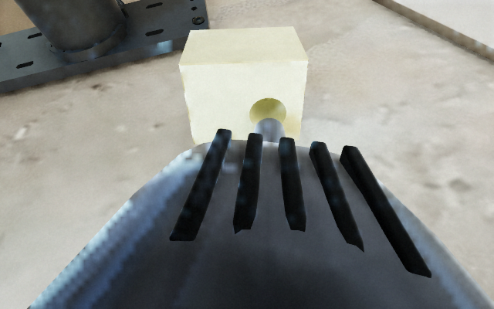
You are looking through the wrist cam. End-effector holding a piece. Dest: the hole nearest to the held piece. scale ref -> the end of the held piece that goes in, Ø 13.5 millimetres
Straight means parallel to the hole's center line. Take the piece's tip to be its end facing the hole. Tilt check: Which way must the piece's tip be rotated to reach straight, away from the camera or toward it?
The tip must be rotated 14° toward the camera.

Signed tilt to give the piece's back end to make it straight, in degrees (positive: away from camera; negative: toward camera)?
+14°

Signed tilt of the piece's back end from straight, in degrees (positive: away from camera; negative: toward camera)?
-14°

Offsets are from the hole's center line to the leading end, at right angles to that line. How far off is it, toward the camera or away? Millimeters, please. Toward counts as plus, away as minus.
-1.5 mm

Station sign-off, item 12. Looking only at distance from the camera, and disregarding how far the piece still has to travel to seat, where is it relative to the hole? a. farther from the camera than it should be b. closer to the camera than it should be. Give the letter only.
a

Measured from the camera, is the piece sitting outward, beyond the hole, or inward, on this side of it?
Outward

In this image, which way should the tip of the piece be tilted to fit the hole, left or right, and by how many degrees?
Left, 4 degrees
